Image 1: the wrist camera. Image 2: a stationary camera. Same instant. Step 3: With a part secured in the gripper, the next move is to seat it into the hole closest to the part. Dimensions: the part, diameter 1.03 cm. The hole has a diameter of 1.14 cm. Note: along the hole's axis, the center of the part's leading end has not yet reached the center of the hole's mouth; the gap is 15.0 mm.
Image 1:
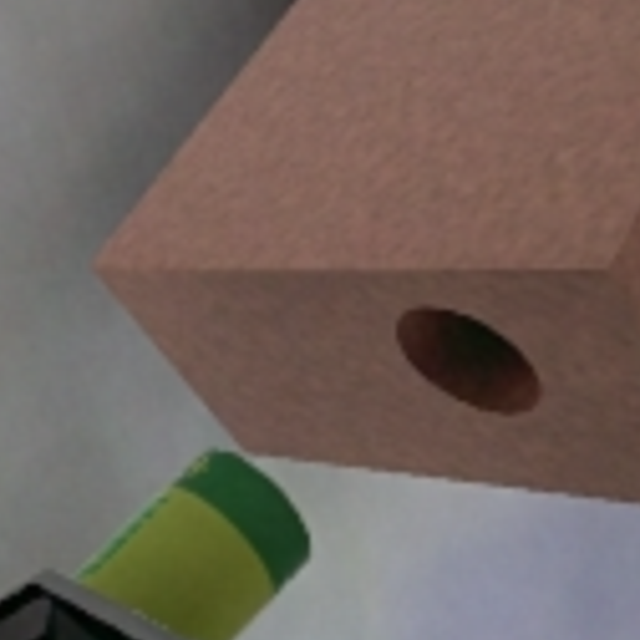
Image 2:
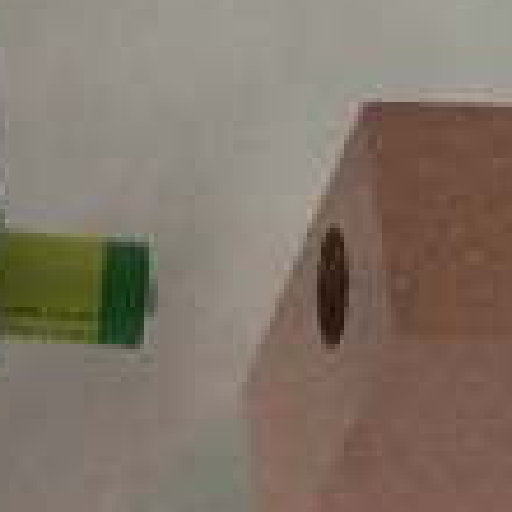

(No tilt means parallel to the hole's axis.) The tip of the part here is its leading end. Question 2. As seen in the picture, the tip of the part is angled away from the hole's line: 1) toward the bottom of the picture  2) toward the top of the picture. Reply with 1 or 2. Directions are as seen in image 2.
1

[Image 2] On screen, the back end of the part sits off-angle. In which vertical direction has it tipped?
Up

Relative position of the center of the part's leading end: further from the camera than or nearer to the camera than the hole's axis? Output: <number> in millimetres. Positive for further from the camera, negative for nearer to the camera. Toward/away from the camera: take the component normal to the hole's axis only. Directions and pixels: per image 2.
+7.7

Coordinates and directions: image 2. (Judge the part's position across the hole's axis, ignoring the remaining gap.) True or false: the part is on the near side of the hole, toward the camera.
False

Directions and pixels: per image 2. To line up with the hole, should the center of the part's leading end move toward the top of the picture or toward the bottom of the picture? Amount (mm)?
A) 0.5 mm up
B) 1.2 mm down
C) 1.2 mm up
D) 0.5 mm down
C

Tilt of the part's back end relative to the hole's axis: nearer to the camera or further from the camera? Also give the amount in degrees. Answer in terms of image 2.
further, 11°
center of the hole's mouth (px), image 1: [467, 362]
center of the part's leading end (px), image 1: [269, 492]
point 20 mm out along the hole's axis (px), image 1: [330, 595]
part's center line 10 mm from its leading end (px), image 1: [168, 593]
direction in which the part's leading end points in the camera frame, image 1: [0.67, -0.57, 0.48]
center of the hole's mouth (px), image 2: [332, 287]
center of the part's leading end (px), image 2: [157, 297]
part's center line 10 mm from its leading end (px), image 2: [51, 287]
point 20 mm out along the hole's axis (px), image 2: [122, 283]
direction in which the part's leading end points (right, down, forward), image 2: [1.00, 0.09, -0.01]
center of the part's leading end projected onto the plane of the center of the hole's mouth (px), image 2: [311, 300]
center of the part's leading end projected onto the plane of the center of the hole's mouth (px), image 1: [371, 330]
